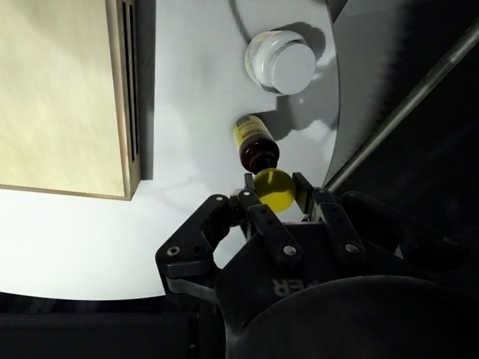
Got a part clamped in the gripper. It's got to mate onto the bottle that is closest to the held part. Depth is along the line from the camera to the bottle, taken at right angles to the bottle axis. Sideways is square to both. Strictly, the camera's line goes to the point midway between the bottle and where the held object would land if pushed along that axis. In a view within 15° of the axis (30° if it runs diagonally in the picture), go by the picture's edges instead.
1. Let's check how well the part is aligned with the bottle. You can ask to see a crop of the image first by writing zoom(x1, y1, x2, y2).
zoom(200, 130, 320, 250)
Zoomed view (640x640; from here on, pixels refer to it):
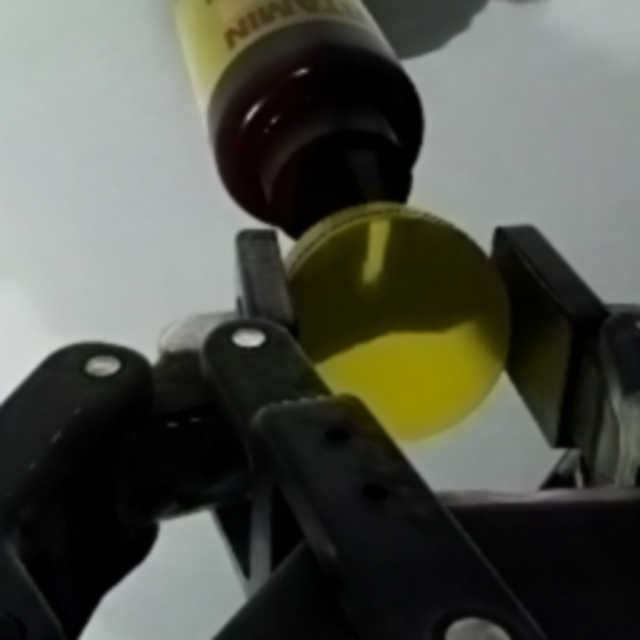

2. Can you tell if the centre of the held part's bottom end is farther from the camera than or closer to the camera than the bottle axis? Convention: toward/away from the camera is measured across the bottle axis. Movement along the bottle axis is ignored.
Closer

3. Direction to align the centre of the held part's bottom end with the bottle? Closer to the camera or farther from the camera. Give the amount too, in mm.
Farther, 8.0 mm

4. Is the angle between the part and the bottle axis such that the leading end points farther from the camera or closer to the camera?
Farther

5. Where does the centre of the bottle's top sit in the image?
x=341, y=191

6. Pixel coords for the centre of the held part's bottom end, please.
x=379, y=312

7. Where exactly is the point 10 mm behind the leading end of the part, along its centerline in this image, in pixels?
x=390, y=326

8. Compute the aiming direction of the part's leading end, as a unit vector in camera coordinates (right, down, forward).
[-0.02, -0.19, 0.98]

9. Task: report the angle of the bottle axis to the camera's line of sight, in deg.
37.1°

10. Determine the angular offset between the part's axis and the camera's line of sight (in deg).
17.5°

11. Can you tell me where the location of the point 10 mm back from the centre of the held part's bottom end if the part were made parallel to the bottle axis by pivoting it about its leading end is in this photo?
x=395, y=350

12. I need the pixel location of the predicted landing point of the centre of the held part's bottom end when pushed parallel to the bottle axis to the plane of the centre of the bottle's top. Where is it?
x=319, y=169
